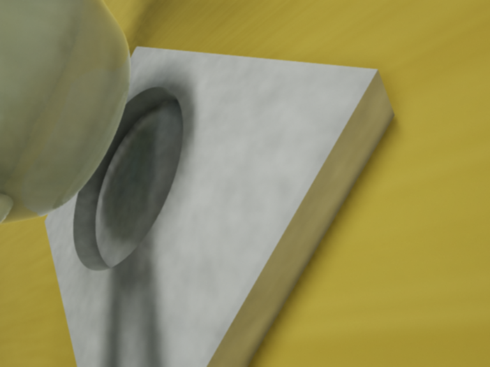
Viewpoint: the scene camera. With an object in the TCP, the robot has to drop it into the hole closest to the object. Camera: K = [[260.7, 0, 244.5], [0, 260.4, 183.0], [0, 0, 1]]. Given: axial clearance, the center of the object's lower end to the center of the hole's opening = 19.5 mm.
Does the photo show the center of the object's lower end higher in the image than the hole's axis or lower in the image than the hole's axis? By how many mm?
13 mm higher
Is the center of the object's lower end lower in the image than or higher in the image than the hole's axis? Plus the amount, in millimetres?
13 mm higher
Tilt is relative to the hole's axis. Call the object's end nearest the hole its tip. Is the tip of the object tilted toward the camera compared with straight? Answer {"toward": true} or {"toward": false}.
{"toward": false}
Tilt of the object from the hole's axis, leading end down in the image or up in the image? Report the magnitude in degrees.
1 deg up
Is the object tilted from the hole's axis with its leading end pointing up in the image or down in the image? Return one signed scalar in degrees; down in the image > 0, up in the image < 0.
-1
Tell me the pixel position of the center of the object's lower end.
x=85, y=124
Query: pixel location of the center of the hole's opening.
x=119, y=171
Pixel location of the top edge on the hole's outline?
x=157, y=86
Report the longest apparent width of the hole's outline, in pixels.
196
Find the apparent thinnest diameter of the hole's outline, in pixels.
86
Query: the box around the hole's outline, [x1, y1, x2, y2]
[73, 87, 183, 269]
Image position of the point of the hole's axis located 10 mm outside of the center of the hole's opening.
x=96, y=163
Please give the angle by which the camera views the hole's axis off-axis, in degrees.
67
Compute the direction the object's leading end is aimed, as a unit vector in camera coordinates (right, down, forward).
[0.59, 0.28, 0.76]
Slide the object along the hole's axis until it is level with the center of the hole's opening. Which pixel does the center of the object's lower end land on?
x=131, y=144
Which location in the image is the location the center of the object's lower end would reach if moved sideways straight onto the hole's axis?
x=71, y=154
